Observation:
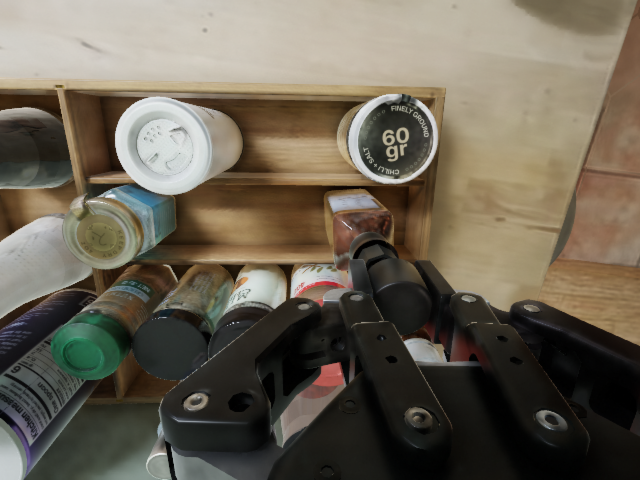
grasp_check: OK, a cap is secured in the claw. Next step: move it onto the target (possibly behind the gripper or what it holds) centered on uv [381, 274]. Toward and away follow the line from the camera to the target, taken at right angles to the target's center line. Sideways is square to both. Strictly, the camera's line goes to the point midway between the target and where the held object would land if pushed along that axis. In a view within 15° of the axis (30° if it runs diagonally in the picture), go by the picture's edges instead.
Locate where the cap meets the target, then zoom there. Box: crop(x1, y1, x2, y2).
crop(330, 220, 450, 340)
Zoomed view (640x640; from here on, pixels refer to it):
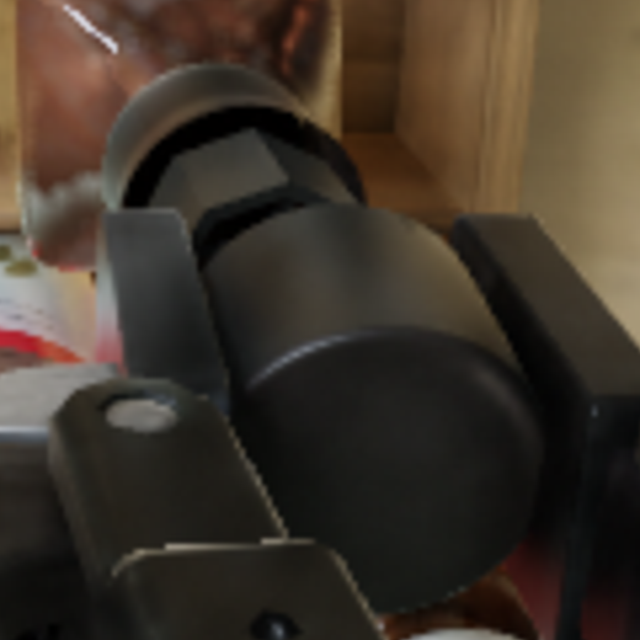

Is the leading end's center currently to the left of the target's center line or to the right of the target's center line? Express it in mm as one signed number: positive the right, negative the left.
1.9

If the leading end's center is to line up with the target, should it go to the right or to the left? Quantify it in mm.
Left, 1.9 mm

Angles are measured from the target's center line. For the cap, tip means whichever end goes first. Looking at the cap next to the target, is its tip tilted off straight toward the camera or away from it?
Its tip is tilted off toward the camera.

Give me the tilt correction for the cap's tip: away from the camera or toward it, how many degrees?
Away from the camera, 5°

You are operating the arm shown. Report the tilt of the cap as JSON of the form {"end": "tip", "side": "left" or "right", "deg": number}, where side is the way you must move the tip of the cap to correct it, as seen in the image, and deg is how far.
{"end": "tip", "side": "left", "deg": 7}

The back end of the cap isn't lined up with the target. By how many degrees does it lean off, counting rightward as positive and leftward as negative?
-7°

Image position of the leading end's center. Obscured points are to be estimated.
(327, 338)

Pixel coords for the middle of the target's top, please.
(275, 291)

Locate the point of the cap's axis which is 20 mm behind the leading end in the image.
(375, 481)

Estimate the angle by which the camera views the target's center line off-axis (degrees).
26 deg

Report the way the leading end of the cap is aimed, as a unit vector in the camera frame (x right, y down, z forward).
[0.00, -0.43, 0.90]

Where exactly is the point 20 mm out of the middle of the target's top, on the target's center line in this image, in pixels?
(329, 385)

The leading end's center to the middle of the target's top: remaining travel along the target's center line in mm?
15.5 mm

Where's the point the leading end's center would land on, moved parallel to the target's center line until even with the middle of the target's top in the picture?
(285, 268)
